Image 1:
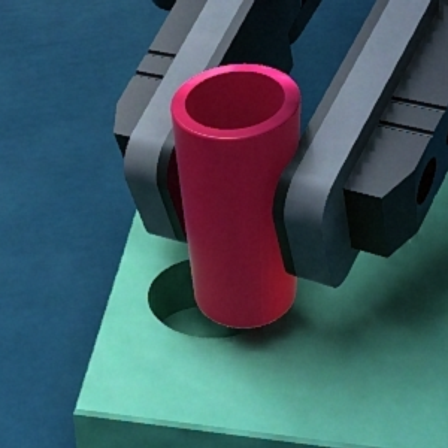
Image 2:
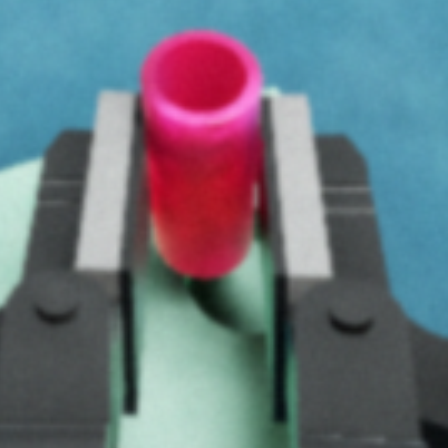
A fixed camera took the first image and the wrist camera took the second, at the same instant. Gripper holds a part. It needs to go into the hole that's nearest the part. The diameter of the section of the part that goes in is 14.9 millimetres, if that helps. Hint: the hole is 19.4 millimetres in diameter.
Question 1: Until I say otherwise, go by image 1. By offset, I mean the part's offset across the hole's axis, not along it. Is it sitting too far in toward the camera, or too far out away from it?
Too far in toward the camera

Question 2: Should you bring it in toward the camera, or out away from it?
Out away from it

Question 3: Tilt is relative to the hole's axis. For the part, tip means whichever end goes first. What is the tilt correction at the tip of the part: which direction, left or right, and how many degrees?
Left, 4°

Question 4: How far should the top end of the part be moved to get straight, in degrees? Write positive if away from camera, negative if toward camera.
+5°

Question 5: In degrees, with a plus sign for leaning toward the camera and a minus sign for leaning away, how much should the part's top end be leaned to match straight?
-5°

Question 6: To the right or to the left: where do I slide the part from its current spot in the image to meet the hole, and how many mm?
To the left, 5.0 mm
